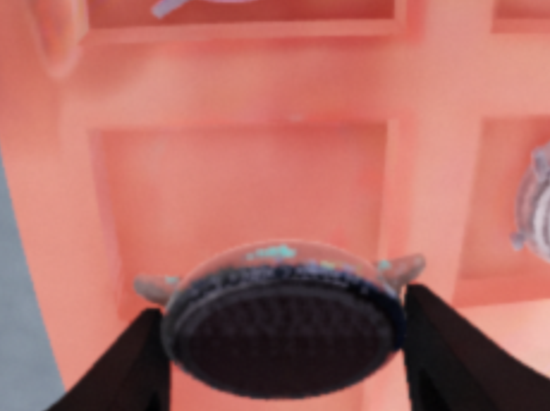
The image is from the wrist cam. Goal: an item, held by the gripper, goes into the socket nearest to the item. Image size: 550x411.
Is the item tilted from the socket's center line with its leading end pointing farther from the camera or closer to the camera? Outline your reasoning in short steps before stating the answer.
Leading end at [282, 299]
10 mm back along its center line: [284, 345]
If it were straight, that would be at [284, 336]
The difference has a component of 9.7 px farther from the camera
At about 4.14 px/mm, that's 9.7 / 4.14 = 2.3 mm
Its back end leans asin(2.3 / 10) = 13° that way, so its leading end points closer to the camera
So: closer

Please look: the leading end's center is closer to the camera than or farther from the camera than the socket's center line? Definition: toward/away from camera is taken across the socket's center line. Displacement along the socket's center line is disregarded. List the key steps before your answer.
Leading end at [282, 299], socket at [245, 231]
Gap along the axis ≈ 33.1 mm
Pushed straight in, it lands at [278, 205]
Its miss has a component of 25.5 px closer to the camera
Scale that way ≈ 3.66 px/mm
Offset = 25.5 / 3.66 = 7.0 mm
So: closer
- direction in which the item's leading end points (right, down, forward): [-0.01, -0.60, 0.80]
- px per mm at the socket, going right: 4.3
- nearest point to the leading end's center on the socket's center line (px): [242, 327]
